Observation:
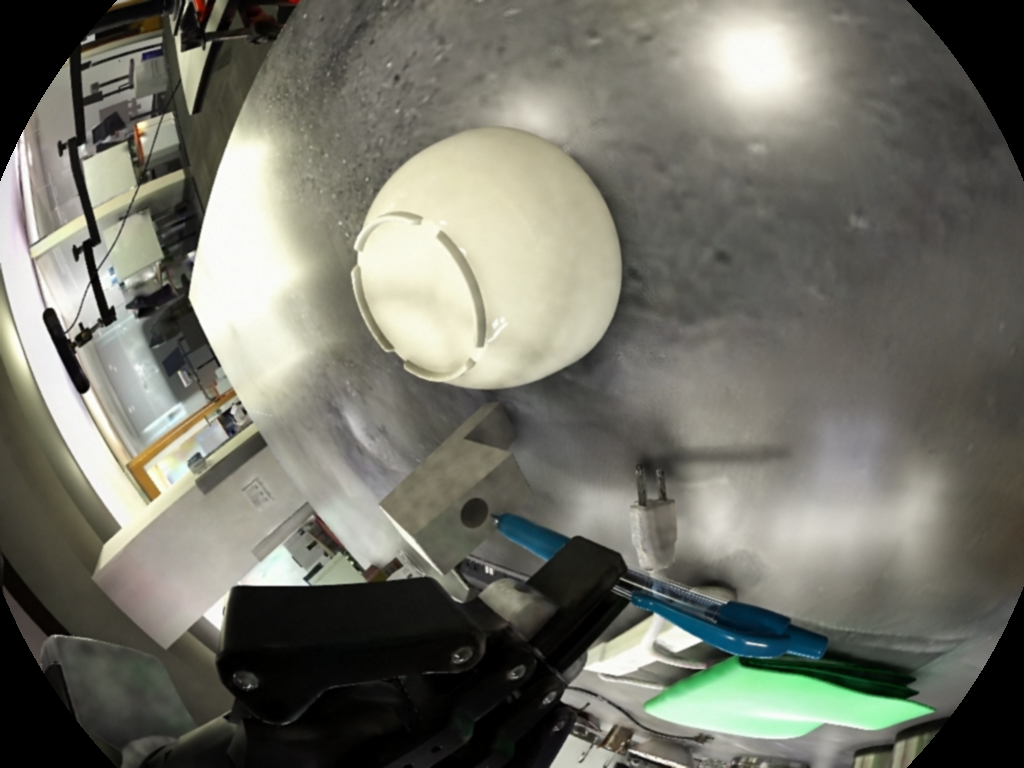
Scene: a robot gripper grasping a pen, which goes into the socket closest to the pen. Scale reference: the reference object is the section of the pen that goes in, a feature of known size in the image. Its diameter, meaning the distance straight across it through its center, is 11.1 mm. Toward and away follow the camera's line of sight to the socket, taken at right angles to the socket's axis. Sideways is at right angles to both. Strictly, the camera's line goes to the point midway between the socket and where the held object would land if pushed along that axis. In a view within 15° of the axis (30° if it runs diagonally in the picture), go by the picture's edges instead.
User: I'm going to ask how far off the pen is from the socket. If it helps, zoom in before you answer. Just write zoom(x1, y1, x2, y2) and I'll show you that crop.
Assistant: zoom(430, 440, 560, 570)
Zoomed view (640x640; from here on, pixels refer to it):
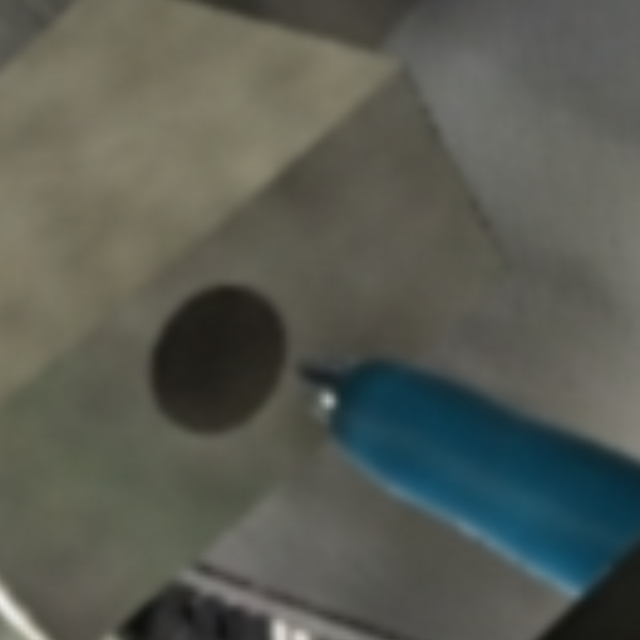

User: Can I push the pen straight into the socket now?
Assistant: Not yet. Swing the pen's tail end 4° away from the camera, pivoting on its leading end. Shift the pen 2.9 mm down in the image and 5.5 mm towards the camera. Then slide it straight in.

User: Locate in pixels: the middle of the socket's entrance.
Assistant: (219, 360)

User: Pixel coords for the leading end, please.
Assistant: (305, 372)

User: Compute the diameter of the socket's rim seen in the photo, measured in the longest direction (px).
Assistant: 157 px

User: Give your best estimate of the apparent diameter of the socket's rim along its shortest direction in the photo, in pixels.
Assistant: 127 px

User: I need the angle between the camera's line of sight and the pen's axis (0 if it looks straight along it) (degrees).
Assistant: 35°

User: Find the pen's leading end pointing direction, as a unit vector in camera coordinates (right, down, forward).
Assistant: [-0.55, 0.01, 0.84]

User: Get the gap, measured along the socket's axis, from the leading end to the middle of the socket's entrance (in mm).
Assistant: 5.2 mm

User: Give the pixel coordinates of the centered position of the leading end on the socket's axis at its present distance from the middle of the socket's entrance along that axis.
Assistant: (249, 377)

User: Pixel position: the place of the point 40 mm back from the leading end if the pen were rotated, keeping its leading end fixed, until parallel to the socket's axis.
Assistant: (596, 519)

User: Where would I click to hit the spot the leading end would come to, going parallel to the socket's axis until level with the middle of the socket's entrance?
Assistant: (274, 356)

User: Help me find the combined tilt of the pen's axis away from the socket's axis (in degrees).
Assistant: 4°
